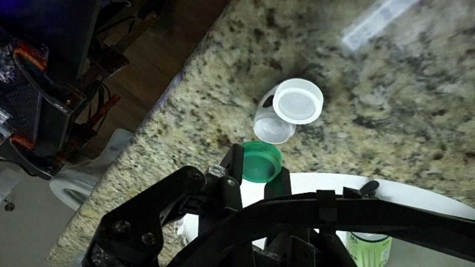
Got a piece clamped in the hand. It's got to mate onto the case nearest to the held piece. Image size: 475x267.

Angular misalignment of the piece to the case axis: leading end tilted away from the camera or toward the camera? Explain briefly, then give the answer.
Leading end at [258, 157]
10 mm back along its center line: [256, 169]
If it were straight, that would be at [254, 169]
The difference has a component of 0.8 px toward the camera
At about 0.93 px/mm, that's 0.8 / 0.93 = 0.9 mm
Its rear end leans asin(0.9 / 10) = 5° that way, so its leading end points away from the camera
Final answer: Away

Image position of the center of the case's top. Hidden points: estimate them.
[271, 131]

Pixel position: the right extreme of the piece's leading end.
[281, 163]

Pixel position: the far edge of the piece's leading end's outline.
[253, 172]

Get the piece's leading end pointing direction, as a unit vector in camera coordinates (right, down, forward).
[0.17, -0.67, 0.72]

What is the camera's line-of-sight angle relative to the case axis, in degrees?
47 deg

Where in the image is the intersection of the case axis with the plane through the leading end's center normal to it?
[261, 160]

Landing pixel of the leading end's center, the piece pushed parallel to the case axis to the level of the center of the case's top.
[268, 128]
